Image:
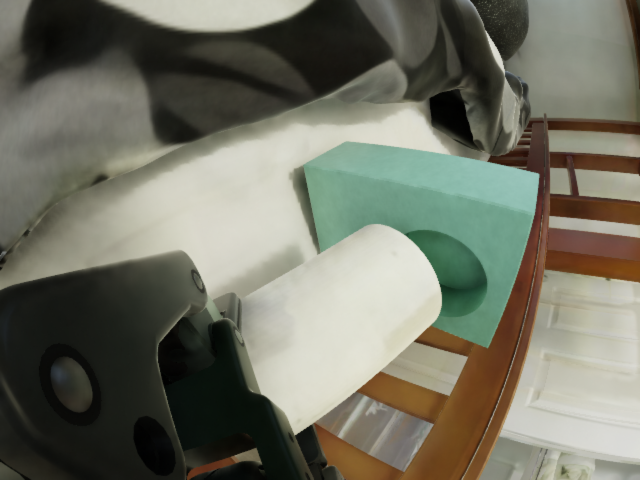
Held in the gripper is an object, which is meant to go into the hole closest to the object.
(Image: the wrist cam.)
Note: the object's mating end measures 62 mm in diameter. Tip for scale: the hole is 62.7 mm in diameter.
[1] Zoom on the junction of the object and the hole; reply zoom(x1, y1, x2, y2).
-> zoom(160, 100, 500, 440)
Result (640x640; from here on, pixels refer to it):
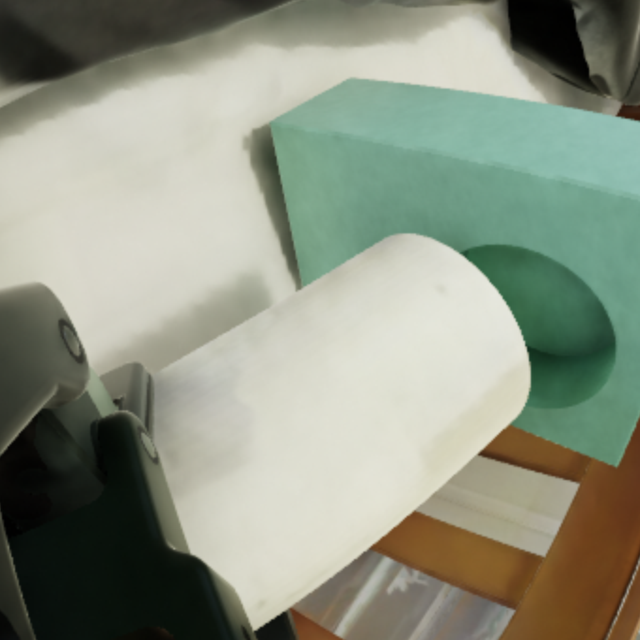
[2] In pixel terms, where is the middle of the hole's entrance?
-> (518, 334)
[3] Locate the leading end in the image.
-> (441, 334)
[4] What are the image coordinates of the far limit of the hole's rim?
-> (479, 384)
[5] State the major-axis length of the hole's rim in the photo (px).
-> 201 px
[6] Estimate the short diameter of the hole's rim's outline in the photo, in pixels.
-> 145 px
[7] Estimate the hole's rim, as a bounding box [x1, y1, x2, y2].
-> [431, 244, 616, 408]
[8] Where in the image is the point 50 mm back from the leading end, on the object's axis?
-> (298, 438)
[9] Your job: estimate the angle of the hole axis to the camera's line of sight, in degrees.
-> 46 degrees
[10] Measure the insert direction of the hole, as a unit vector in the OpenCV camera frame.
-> [0.63, -0.53, 0.57]
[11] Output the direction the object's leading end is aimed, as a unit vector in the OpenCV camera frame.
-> [0.79, -0.44, 0.42]
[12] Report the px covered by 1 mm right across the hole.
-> 3.2
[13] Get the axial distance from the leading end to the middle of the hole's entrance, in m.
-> 0.0211 m
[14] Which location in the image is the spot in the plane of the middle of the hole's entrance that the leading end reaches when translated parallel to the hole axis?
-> (474, 291)
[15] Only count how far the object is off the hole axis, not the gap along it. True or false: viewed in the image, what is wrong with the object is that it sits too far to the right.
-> False
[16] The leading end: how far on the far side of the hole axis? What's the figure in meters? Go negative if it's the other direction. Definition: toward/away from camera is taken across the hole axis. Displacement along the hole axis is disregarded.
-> -0.0040
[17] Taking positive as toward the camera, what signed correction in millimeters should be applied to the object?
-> -4.0 mm
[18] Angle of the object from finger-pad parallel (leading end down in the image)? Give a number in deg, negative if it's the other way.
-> 1
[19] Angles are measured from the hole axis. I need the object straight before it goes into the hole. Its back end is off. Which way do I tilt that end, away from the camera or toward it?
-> Toward the camera.
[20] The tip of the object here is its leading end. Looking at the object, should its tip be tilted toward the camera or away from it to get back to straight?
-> away
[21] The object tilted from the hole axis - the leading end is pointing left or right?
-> right
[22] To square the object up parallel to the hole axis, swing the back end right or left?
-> right
